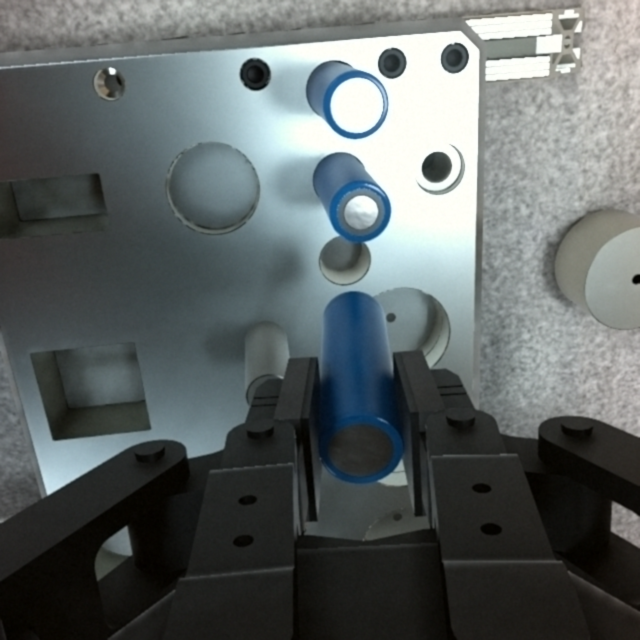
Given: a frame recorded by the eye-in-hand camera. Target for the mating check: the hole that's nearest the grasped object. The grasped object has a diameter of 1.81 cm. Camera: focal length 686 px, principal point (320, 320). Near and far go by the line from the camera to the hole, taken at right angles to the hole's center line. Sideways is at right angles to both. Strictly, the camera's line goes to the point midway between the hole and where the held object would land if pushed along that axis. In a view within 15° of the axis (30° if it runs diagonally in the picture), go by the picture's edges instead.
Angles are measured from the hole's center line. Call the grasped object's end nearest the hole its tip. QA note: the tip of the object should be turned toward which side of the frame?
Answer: Left
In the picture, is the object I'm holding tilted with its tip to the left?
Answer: No
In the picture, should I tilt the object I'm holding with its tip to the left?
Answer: Yes
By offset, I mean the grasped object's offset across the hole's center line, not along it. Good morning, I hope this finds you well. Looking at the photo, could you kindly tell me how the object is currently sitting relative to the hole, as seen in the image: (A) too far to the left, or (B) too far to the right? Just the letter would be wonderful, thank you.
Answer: A
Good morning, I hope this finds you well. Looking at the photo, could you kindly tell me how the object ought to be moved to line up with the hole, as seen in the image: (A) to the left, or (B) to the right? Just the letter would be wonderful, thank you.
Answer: B
